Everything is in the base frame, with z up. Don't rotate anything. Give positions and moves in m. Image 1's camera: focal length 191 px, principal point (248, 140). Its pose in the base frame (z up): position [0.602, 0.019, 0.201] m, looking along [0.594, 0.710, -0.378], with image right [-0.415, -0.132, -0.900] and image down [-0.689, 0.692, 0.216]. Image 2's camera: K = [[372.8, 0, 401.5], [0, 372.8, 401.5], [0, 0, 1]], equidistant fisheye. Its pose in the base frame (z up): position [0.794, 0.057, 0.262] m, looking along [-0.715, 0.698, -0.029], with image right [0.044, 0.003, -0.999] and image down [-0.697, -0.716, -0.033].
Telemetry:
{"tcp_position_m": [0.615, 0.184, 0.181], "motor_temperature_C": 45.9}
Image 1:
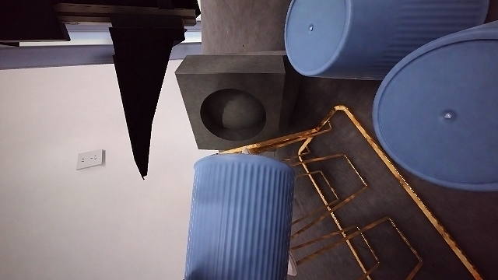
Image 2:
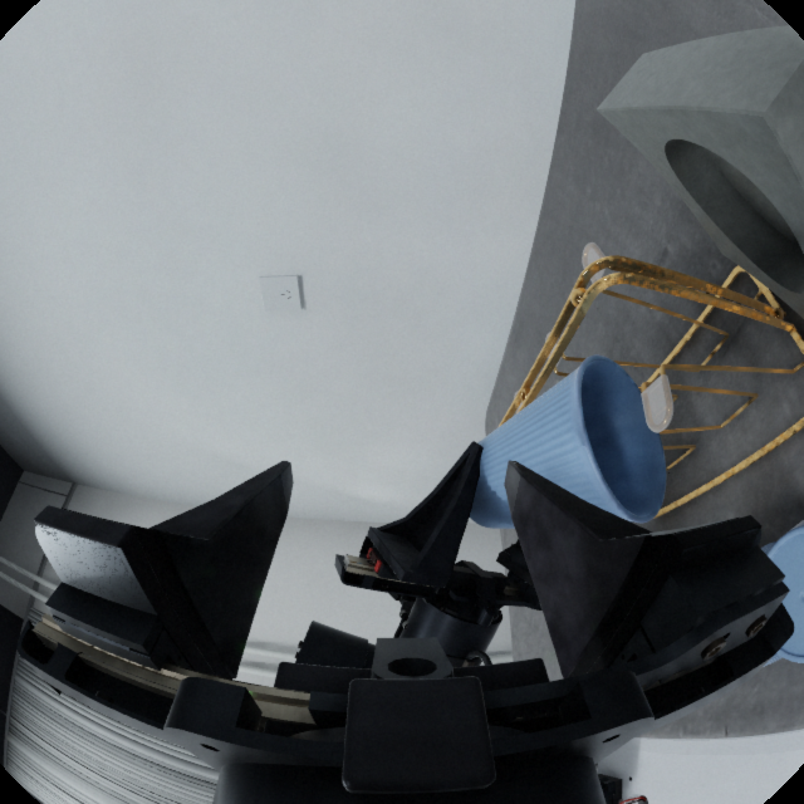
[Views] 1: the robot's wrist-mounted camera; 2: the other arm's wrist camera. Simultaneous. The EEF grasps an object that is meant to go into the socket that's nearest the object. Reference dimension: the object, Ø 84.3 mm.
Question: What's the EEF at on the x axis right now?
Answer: 0.615
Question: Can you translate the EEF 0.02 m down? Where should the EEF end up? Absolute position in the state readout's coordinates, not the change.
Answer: [0.615, 0.184, 0.161]
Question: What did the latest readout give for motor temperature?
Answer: 45.9 C
